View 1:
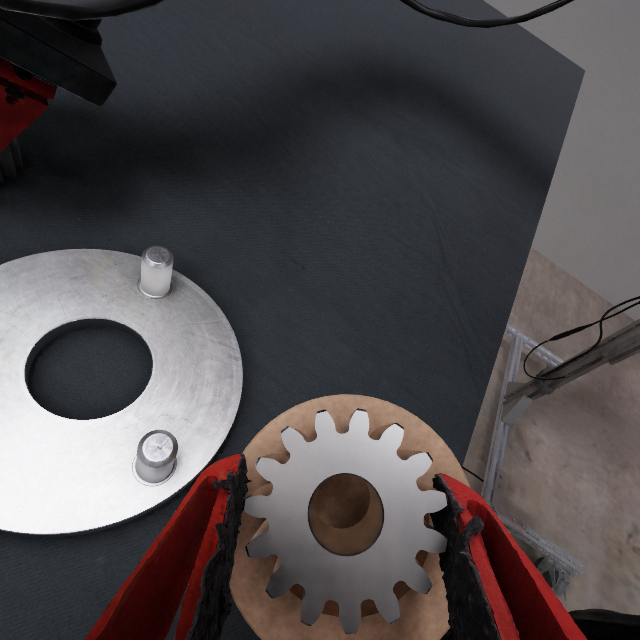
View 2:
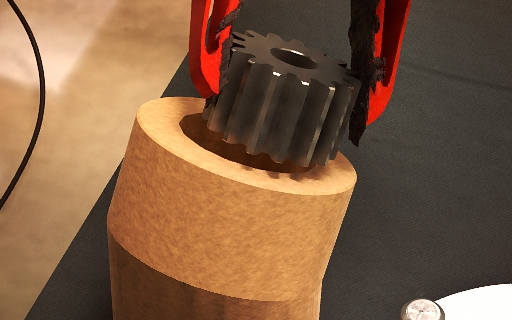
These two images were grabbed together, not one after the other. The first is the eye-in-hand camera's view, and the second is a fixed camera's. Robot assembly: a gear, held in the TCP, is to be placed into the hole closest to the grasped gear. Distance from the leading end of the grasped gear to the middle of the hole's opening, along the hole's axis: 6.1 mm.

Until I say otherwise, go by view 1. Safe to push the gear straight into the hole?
Not yet. Move the gear 2 mm right and 8 mm down in the image. Then slide it straight in.
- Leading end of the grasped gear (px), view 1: (341, 496)
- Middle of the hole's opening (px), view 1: (348, 526)
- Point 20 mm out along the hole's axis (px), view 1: (354, 546)
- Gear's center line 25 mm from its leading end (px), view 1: (345, 513)
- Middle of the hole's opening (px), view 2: (248, 142)
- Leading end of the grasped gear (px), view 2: (268, 135)
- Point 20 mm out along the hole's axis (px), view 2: (266, 82)
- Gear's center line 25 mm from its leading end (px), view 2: (294, 60)
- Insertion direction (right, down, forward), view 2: [-0.29, 0.90, 0.32]
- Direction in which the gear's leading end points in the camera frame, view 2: [-0.30, 0.89, 0.34]
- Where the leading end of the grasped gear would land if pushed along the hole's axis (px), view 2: (262, 154)
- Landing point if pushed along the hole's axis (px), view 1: (340, 493)
